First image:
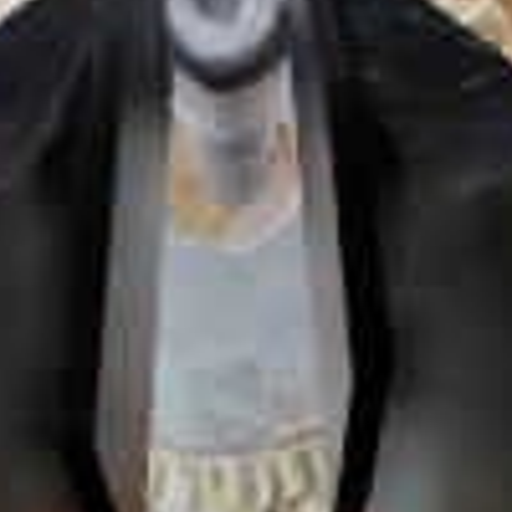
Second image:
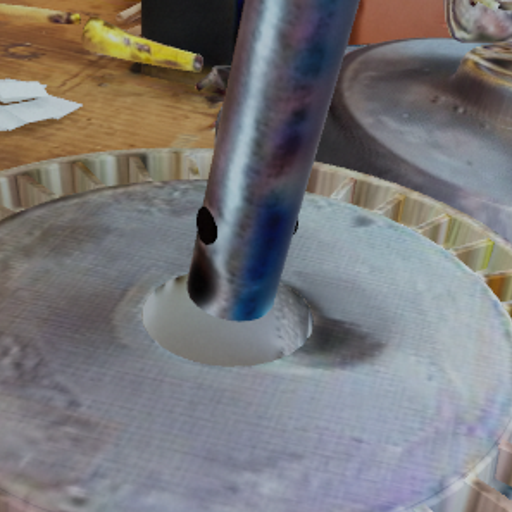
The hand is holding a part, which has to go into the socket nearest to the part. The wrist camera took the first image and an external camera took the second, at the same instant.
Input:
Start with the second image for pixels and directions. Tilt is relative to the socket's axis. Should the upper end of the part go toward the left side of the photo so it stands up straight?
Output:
Yes
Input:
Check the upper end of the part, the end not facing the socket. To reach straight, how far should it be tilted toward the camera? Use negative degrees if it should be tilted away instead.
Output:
-5°
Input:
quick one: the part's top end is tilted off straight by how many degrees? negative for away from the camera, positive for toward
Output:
+5°
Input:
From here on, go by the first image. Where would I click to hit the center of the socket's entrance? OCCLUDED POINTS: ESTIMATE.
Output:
(231, 171)
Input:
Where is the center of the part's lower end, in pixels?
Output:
(233, 168)
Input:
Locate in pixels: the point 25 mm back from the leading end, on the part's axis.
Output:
(232, 145)
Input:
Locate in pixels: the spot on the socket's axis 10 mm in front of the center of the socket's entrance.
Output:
(237, 169)
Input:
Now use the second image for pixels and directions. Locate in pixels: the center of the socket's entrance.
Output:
(229, 314)
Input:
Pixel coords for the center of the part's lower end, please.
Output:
(230, 294)
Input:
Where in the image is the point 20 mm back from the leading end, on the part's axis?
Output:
(256, 188)
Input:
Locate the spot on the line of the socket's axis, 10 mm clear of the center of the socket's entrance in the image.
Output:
(232, 262)
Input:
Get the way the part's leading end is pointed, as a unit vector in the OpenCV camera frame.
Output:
[-0.29, 0.74, 0.61]
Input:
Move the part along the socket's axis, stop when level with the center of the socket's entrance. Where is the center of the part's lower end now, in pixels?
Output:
(229, 316)
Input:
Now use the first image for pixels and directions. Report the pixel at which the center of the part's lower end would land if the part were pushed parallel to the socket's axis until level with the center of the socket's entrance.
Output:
(231, 169)
